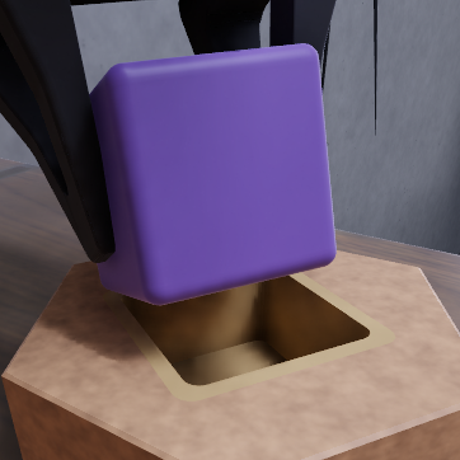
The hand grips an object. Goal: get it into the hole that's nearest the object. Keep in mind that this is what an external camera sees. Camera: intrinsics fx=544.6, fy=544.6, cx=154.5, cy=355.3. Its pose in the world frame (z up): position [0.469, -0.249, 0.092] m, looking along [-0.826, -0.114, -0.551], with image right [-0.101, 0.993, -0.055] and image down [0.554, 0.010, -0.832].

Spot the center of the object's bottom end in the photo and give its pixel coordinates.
[208, 279]
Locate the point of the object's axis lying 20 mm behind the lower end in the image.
[195, 189]
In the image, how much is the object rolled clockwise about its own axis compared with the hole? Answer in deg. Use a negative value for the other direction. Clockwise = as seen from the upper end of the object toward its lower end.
1
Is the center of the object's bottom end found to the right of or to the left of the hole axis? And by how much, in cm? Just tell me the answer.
Left, 0.63 cm
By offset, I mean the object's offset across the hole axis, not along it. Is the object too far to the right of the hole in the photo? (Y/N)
N
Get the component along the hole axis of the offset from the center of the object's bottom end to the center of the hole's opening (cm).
0.81 cm
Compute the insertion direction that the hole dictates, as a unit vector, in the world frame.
[0.00, 0.00, -1.00]
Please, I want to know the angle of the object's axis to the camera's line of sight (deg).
82 deg
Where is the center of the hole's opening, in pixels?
[236, 313]
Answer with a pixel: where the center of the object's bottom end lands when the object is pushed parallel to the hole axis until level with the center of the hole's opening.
[208, 311]
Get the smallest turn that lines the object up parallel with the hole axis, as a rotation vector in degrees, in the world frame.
[-9, 17, 0]
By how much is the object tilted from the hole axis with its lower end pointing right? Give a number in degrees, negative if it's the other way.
9
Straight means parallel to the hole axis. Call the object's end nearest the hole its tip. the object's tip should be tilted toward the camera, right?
no
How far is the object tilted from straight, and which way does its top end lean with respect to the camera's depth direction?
17 degrees, top end away from the camera
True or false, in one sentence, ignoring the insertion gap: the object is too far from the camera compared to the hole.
True, it is too far from the camera.
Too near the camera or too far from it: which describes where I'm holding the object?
Too far from it.
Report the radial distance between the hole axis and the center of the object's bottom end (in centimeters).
0.64 cm
